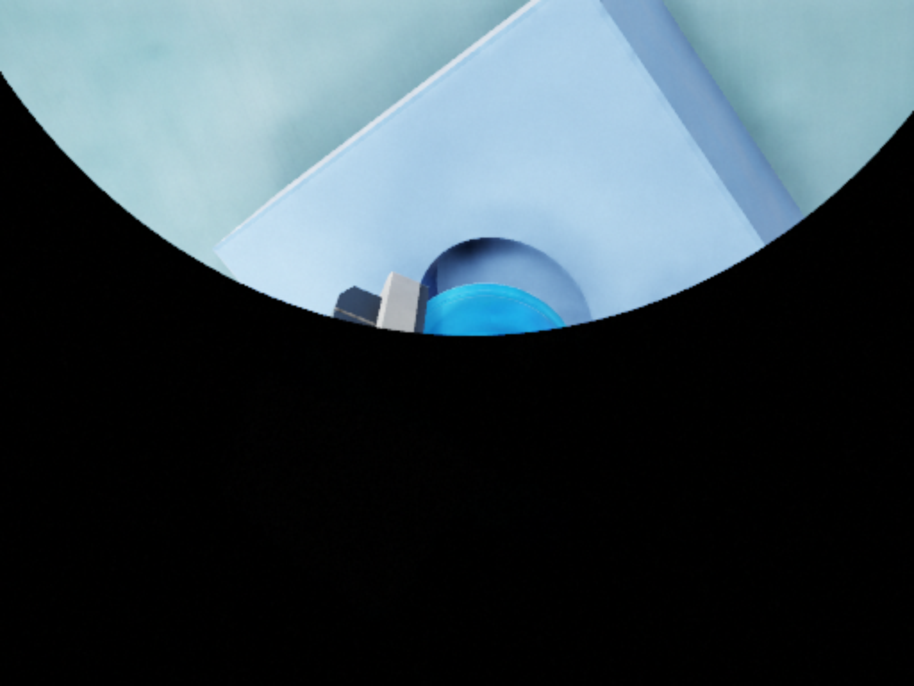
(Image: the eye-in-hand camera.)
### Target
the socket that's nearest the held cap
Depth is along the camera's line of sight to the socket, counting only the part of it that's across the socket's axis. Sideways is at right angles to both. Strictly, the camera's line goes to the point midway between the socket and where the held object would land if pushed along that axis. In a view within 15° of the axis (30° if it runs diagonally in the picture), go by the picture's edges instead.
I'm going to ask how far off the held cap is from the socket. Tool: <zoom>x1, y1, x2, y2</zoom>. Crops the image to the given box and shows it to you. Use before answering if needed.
<zoom>320, 130, 670, 480</zoom>
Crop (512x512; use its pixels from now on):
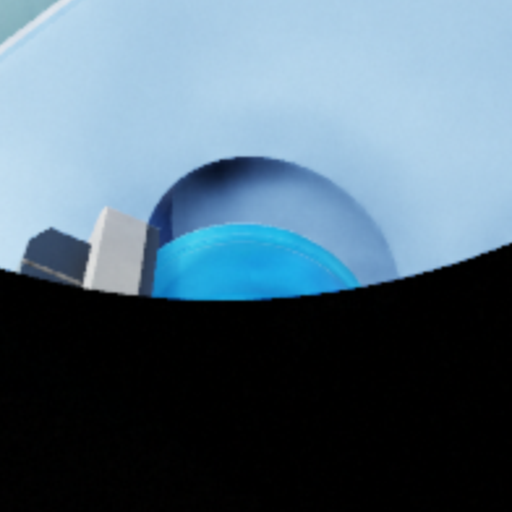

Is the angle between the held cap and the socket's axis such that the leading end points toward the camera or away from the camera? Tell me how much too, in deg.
away, 11 deg

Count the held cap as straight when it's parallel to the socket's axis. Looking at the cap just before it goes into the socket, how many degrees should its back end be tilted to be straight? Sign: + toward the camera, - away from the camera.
-11°

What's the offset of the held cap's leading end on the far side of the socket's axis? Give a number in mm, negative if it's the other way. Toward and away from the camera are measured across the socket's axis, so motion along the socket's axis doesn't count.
2.7

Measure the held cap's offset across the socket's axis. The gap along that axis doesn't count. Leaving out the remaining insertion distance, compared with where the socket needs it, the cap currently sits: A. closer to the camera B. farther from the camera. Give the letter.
B
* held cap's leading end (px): (243,342)
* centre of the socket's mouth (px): (268,280)
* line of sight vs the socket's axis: 34 deg
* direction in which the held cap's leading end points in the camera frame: [0.02, -0.48, 0.88]
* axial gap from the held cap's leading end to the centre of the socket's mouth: 10.4 mm
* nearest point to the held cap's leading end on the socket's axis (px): (243,322)
